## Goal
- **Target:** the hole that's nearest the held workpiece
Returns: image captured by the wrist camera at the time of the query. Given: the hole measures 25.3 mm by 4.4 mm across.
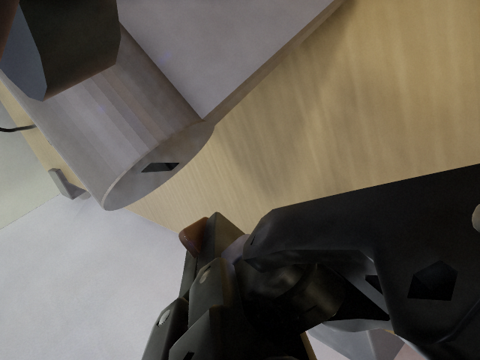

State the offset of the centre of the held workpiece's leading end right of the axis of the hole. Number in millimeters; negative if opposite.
-4.0
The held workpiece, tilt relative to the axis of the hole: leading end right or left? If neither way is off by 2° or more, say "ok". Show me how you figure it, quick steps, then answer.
Leading end at (192, 224)
10 mm back along its center line: (212, 248)
If it were straight, that would be at (212, 248)
The difference has a component of 0.4 px right
At about 3.2 px/mm, that's 0.4 / 3.2 = 0.1 mm
Its rear end leans asin(0.1 / 10) = 1° that way, so its leading end points left
=> ok
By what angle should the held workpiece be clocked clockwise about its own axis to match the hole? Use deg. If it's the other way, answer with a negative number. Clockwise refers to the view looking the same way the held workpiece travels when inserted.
7
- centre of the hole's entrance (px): (162, 167)
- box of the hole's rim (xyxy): [140, 162, 180, 172]
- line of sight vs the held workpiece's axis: 85°
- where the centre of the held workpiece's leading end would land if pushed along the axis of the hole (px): (152, 175)
